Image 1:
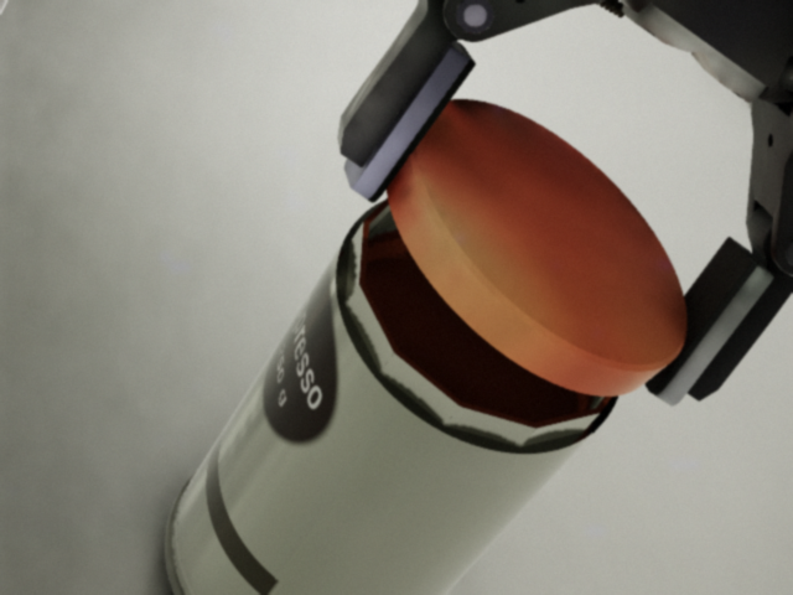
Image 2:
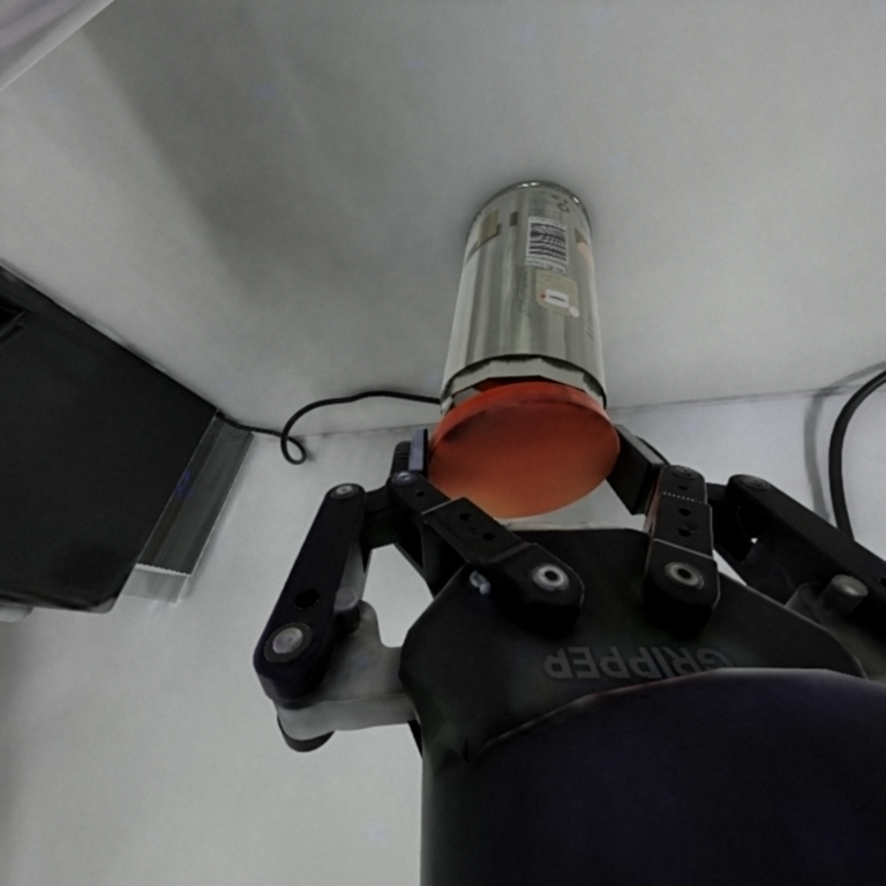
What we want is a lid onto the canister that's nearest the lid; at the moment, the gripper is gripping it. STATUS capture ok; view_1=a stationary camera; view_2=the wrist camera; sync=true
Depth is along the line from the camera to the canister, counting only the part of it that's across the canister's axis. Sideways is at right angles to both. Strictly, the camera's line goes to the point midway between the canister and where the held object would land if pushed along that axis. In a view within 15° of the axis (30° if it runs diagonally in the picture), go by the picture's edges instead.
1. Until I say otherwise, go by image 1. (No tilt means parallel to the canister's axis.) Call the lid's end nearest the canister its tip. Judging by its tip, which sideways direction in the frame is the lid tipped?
Left
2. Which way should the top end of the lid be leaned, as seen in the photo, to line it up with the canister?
Left
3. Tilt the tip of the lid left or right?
Right
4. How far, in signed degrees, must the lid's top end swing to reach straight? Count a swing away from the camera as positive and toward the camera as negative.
-15°
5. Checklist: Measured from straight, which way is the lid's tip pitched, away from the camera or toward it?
The tip is pitched 15° toward the camera.
